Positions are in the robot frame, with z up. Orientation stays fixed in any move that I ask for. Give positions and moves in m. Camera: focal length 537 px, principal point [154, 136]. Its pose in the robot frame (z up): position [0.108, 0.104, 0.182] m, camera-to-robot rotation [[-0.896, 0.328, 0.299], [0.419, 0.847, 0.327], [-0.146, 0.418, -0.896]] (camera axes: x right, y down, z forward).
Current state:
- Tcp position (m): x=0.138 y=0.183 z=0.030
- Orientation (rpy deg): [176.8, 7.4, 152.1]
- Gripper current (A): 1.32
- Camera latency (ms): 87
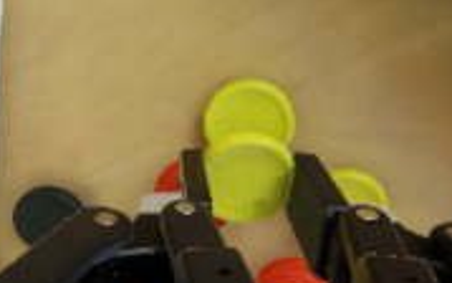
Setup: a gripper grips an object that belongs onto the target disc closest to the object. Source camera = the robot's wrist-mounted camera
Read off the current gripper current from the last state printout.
1.32 A
